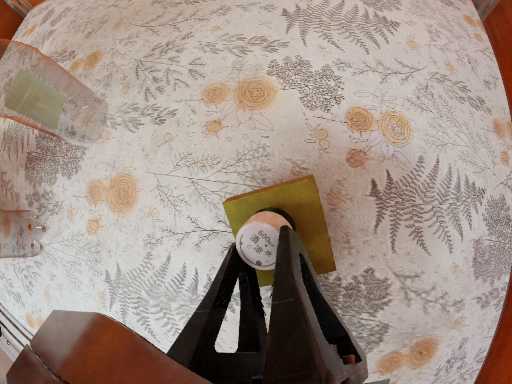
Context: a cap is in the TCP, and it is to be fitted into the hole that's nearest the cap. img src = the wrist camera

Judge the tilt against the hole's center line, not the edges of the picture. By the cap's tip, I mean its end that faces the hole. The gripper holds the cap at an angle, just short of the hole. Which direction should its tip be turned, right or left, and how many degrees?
Left, 12 degrees
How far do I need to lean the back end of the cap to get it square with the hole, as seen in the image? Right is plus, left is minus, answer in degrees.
12°
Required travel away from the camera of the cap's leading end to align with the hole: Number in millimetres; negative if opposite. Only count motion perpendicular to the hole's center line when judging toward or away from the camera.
2.3
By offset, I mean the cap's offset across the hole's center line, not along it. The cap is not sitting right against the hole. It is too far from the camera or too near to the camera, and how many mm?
Too near to the camera, by 2.3 mm.
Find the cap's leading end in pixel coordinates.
x=269, y=235
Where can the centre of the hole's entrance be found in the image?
x=271, y=230
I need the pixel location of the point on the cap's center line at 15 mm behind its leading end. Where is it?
x=260, y=247
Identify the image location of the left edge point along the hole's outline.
x=248, y=224
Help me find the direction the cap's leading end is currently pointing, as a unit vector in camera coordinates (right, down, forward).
[0.36, -0.24, 0.90]
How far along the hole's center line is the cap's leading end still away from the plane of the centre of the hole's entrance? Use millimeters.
13.9 mm
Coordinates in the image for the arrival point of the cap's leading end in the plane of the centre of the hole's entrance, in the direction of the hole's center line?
x=271, y=227
